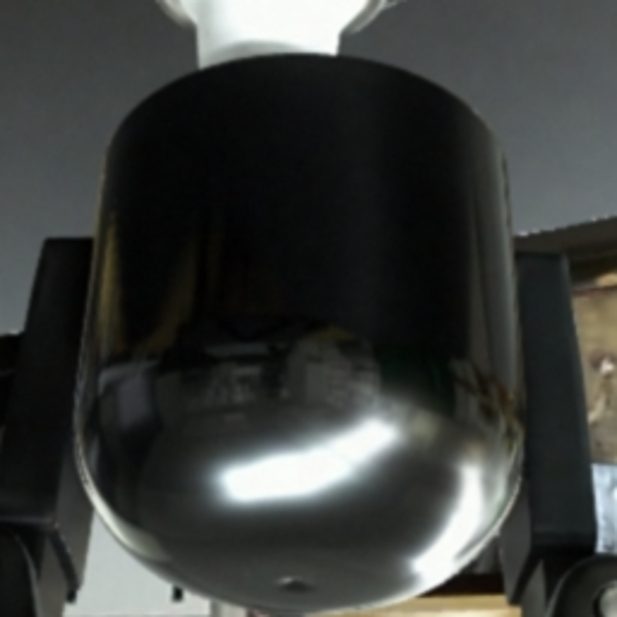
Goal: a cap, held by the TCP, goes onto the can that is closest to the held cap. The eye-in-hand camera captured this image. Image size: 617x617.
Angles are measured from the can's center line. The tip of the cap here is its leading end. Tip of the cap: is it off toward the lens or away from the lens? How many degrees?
Away from the lens, 12°
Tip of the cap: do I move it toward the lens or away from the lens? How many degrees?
Toward the lens, 12°
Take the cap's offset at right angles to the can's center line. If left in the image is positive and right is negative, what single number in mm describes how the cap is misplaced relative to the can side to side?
-5 mm
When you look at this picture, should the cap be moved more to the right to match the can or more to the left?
left
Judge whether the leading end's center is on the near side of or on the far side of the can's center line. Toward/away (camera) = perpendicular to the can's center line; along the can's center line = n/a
Far side
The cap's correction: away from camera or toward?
Toward the camera.
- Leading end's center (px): (302, 190)
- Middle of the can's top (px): (265, 75)
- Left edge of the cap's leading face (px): (103, 184)
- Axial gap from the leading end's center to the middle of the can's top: 11 mm
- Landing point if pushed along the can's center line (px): (304, 117)
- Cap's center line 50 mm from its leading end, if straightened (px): (293, 584)
